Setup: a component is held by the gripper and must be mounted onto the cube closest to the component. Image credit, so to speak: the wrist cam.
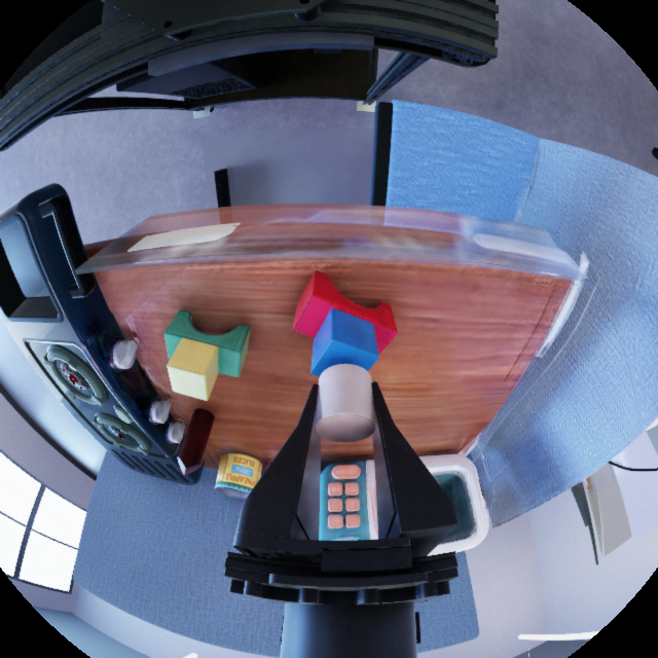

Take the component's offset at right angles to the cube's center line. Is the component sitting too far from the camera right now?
Yes
